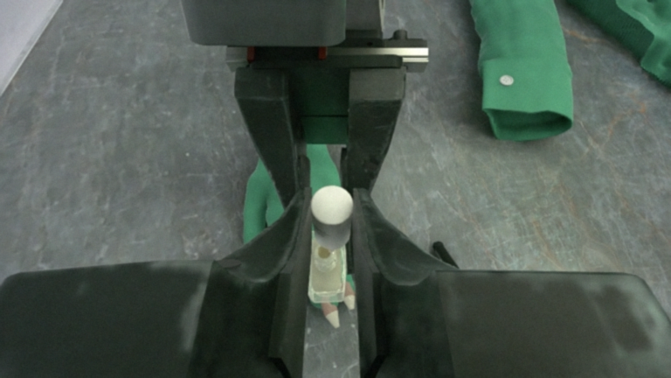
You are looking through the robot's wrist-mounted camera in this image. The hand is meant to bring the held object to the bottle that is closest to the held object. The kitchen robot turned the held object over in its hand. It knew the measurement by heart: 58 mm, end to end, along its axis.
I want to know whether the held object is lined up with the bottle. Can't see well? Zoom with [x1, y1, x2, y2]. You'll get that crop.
[280, 210, 380, 310]
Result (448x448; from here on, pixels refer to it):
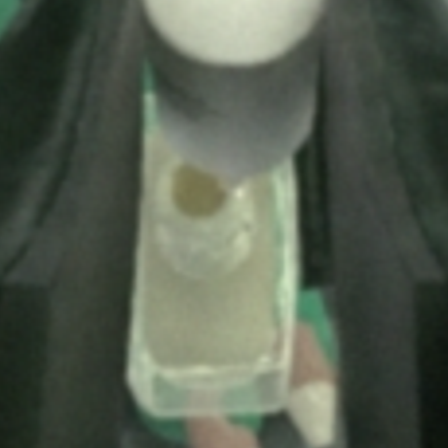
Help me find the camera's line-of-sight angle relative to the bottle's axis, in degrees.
20°
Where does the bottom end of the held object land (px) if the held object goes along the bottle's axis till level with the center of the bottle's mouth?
(236, 187)
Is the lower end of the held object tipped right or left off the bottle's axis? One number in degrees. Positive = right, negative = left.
-1
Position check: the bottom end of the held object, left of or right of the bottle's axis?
Right
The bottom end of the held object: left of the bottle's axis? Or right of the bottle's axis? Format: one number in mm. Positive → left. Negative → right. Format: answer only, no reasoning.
-4.1
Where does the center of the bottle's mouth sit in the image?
(199, 186)
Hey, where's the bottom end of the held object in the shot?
(236, 180)
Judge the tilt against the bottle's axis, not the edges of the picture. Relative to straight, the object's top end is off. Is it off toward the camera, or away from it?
toward
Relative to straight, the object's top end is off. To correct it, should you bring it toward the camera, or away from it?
away
